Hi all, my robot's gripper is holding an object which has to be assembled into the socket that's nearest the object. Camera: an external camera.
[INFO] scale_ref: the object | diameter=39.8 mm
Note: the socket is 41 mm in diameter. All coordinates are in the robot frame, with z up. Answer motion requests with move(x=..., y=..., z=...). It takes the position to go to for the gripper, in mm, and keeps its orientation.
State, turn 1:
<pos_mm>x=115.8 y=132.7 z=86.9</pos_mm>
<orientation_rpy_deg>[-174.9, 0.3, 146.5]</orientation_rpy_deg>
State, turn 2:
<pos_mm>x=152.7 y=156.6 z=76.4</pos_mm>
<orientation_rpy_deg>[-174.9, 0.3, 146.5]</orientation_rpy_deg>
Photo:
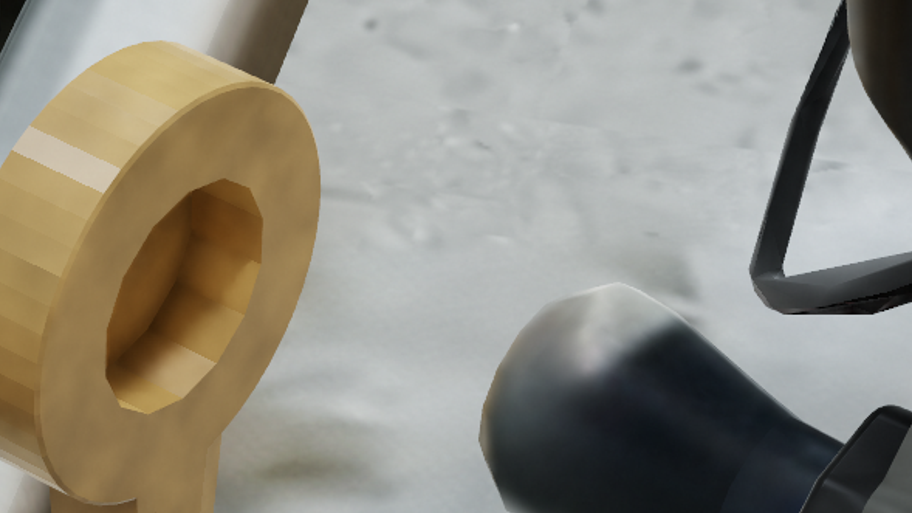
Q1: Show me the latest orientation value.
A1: [-174.9, 0.3, 146.5]
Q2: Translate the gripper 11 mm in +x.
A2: move(x=163.7, y=156.6, z=76.4)
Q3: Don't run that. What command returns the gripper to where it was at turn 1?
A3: move(x=115.8, y=132.7, z=86.9)
